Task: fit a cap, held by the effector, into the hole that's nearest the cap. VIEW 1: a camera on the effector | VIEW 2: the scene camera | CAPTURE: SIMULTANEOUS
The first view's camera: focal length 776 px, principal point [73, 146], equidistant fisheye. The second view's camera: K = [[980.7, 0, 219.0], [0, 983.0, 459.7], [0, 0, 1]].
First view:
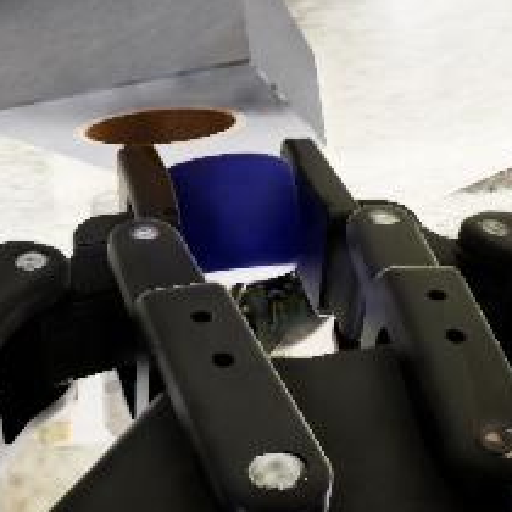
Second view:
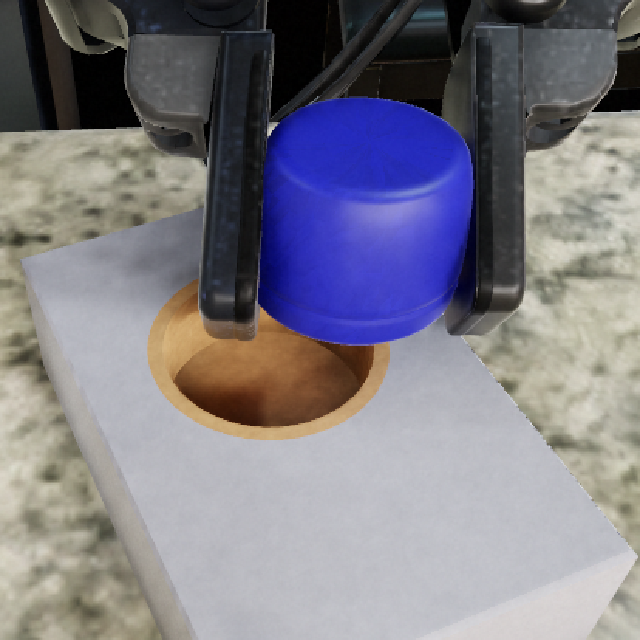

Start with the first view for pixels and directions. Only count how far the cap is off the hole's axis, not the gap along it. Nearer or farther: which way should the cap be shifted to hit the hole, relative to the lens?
Farther

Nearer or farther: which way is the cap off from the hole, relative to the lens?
Nearer

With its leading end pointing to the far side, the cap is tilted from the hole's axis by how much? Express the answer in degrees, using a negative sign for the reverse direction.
+4

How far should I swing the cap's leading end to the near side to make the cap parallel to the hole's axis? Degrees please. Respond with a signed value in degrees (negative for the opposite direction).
+4

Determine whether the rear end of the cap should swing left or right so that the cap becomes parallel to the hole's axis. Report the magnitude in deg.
1 deg left
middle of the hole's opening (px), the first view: [160, 128]
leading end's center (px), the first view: [220, 170]
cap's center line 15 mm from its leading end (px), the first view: [227, 240]
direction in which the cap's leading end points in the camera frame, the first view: [-0.06, -0.96, 0.29]
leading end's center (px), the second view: [349, 284]
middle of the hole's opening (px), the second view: [268, 345]
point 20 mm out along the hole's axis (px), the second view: [272, 245]
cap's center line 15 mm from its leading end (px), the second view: [359, 196]
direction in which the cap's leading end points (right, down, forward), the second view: [0.01, 0.66, 0.75]
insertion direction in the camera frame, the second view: [0.01, 0.60, 0.80]
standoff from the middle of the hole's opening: 10 mm
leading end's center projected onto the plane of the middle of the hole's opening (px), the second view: [343, 333]
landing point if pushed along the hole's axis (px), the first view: [215, 122]
